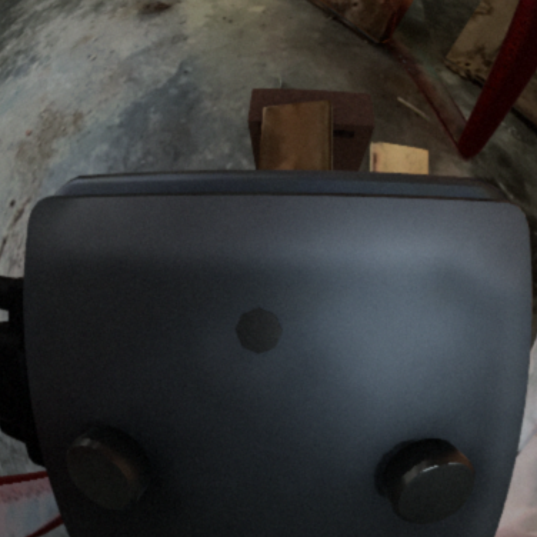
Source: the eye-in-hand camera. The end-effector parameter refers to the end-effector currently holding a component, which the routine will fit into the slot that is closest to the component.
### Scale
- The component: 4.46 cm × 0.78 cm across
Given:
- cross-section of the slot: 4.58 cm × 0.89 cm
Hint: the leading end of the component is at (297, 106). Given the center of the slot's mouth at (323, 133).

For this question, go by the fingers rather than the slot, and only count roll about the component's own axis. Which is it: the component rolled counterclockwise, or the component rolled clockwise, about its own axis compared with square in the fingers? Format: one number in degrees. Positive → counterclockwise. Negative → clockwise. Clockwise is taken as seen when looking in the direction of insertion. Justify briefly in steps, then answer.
Across its leading end, its midline runs from (265, 110) to (331, 102)
Square in the fingers, that would run from (263, 105) to (331, 107)
So it's rolled about 13° counterclockwise
=> +13

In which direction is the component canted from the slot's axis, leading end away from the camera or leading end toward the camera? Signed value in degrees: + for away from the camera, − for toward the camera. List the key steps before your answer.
Leading end at (297, 106)
30 mm back along its center line: (296, 143)
If it were straight, that would be at (296, 142)
The difference has a component of 1.1 px away from the camera
At about 0.94 px/mm, that's 1.1 / 0.94 = 1.2 mm
Its back end leans asin(1.2 / 30) = 2° that way, so its leading end points toward the camera
=> -2

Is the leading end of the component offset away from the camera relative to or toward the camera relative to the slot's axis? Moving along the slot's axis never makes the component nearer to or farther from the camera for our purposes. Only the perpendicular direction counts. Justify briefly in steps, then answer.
Leading end at (297, 106), slot at (323, 133)
Gap along the axis ≈ 1.6 mm
Pushed straight in, it lands at (297, 104)
Its miss has a component of 28.5 px toward the camera
Scale that way ≈ 0.9 px/mm
Offset = 28.5 / 0.9 = 31.7 mm
=> toward

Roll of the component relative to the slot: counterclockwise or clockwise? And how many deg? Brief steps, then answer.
Across its leading end, its midline runs from (265, 110) to (331, 102)
Matched to the slot, that would run from (263, 105) to (331, 107)
So it's rolled about 14° counterclockwise
=> counterclockwise, 14 degrees

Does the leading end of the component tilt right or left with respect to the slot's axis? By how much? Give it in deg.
0 degrees

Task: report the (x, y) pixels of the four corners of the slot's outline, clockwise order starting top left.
(292, 128), (355, 131), (353, 138), (292, 135)

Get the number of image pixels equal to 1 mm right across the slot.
1.4

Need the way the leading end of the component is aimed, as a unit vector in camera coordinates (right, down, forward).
[0.01, -0.95, 0.31]

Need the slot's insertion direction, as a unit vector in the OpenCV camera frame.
[0.01, -0.94, 0.35]

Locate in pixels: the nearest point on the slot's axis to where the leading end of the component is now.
(323, 134)
